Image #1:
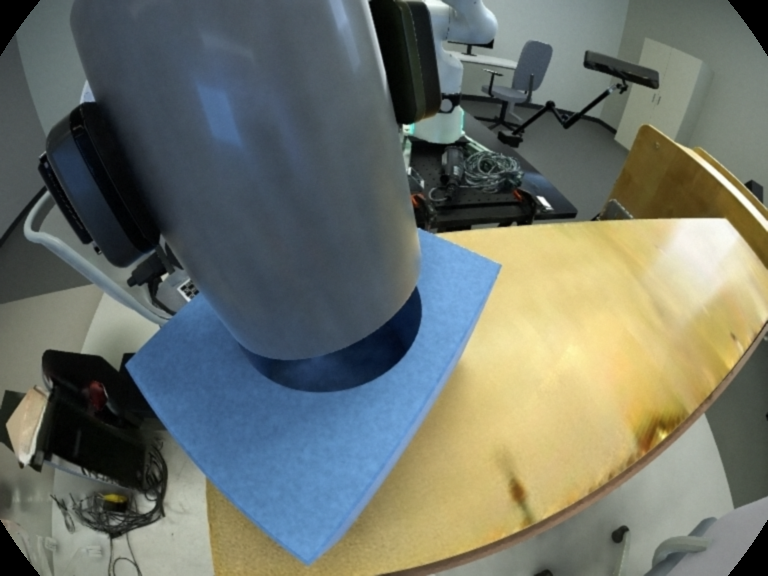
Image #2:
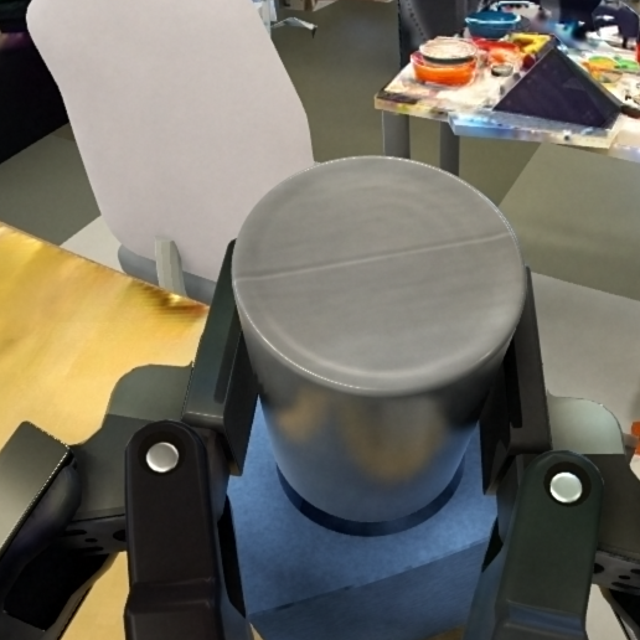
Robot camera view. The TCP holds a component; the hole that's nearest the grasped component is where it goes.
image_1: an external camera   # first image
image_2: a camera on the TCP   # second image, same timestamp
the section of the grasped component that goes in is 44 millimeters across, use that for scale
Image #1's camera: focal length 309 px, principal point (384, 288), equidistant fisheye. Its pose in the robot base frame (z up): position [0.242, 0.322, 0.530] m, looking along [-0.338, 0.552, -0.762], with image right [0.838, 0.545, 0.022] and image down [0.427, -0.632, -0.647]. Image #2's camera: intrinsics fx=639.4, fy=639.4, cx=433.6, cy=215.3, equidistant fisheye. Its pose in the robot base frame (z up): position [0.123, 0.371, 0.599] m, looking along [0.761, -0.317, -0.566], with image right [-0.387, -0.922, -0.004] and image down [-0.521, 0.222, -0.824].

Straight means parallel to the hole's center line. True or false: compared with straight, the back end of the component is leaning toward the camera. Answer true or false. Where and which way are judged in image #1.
false
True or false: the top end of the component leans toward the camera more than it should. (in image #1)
False
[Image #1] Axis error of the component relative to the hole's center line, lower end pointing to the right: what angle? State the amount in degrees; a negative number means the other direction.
11
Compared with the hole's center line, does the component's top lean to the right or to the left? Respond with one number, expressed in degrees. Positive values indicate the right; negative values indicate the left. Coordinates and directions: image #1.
-11
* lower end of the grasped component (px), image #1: (318, 275)
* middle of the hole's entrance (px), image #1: (324, 302)
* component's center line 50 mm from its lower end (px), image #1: (221, 33)
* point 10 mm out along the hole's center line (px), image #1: (319, 273)
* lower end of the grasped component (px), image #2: (367, 429)
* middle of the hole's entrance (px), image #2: (369, 452)
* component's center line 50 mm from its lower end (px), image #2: (379, 306)
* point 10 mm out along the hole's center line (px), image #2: (365, 427)
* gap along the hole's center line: 9.4 mm
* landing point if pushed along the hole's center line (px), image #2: (370, 453)
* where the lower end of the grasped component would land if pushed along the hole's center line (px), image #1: (323, 302)
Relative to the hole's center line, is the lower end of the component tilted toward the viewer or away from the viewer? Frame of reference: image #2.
away
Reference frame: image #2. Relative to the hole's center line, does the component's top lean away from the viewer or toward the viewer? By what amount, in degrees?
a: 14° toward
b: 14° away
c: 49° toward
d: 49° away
a
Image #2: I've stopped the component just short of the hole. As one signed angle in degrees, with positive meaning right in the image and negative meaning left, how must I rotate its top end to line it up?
-5°
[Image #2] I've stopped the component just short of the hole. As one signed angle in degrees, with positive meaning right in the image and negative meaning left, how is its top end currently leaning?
5°
